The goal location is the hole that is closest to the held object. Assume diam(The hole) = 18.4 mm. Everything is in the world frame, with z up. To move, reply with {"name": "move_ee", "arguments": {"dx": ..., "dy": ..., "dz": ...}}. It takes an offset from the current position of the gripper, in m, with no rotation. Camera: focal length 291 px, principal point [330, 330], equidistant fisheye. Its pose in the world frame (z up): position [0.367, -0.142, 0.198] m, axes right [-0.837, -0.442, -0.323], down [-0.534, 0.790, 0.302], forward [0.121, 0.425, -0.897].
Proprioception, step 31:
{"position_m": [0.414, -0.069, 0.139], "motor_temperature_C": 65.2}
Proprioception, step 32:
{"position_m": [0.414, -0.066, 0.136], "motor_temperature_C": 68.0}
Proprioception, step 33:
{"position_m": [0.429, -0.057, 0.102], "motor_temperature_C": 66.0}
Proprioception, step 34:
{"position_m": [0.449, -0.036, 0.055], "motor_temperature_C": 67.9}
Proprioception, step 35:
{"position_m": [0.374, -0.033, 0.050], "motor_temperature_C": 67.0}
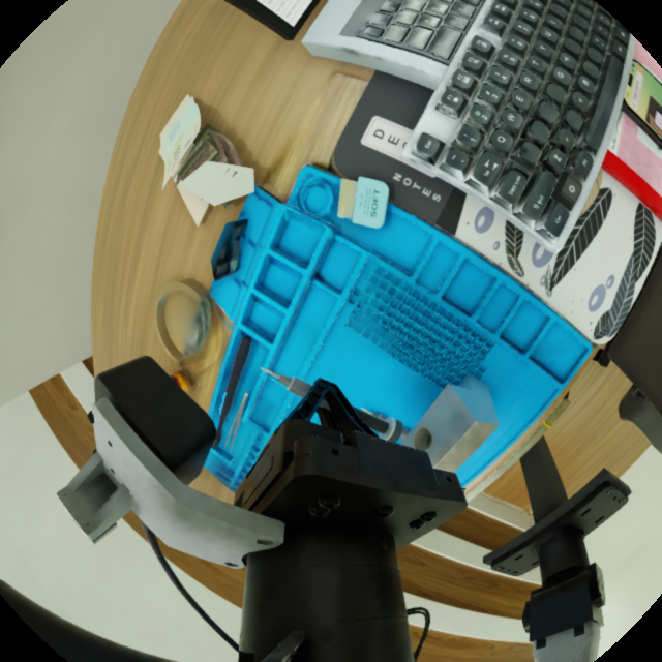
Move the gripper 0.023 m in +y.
{"name": "move_ee", "arguments": {"dx": 0.000, "dy": 0.023, "dz": 0.000}}
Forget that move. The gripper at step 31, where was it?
[0.414, -0.069, 0.139]
